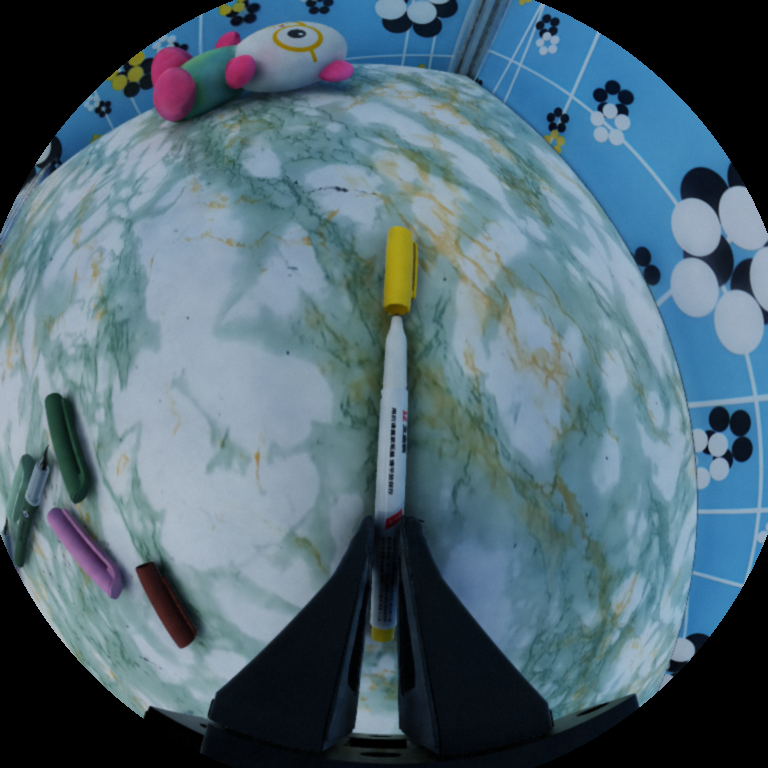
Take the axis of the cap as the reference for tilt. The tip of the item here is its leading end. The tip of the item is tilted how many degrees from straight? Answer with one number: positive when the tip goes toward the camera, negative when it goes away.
-2°

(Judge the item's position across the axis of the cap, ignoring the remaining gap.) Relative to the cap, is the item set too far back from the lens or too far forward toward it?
Too far back from the lens, 2.0 mm.

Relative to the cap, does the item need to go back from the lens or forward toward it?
Forward toward the lens, 2.0 mm.

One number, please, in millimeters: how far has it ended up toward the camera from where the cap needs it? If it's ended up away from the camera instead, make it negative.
-2.0 mm
